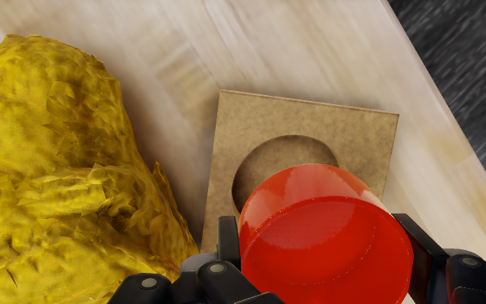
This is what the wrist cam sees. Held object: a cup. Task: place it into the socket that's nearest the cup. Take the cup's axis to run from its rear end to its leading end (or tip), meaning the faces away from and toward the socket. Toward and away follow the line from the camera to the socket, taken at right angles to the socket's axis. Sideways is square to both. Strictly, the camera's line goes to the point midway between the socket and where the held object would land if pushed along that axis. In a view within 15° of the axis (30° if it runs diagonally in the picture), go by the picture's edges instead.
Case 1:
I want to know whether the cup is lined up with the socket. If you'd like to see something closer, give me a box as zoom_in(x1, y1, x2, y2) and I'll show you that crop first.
zoom_in(190, 14, 480, 304)
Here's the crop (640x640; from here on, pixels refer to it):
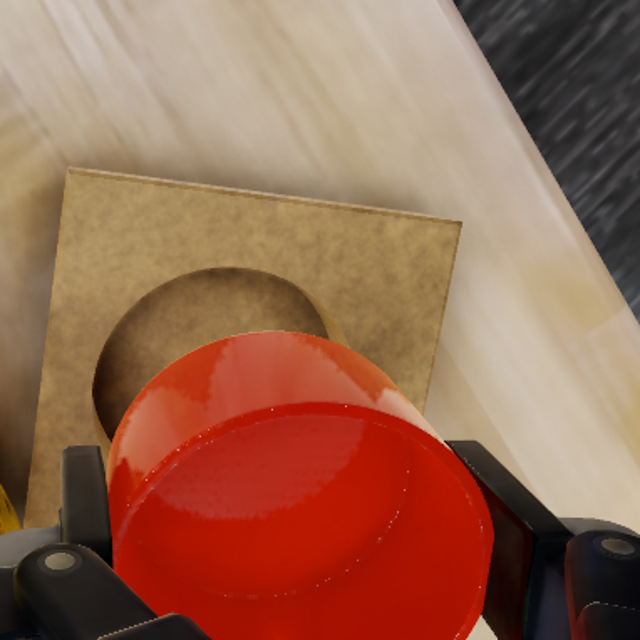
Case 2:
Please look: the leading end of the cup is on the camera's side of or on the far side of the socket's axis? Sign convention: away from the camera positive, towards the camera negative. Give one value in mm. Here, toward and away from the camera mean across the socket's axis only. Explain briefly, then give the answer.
Leading end at (262, 471), socket at (225, 399)
Gap along the axis ≈ 36.5 mm
Pushed straight in, it lands at (230, 414)
Its miss has a component of 16.3 px away from the camera
Scale that way ≈ 4.1 px/mm
Offset = 16.3 / 4.1 = 4.0 mm
Answer: 4.0
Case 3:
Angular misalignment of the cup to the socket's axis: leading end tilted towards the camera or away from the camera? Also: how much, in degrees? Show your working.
If it were straight, the cup would be seen about 24° from end-on
It's seen about 33° from end-on
Its rear end leans 33 - 24 = 9° away from the camera, so its leading end points towards the camera
Answer: towards, 9 deg
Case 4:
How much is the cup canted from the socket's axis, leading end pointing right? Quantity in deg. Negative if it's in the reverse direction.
5
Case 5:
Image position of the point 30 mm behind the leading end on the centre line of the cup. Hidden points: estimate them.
(295, 568)
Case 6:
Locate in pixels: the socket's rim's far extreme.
(285, 508)
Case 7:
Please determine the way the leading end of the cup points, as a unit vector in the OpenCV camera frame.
[-0.03, -0.35, 0.94]
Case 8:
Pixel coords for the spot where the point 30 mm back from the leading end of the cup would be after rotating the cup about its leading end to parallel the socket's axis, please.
(299, 539)
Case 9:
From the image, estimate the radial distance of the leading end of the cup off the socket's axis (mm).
4.0 mm
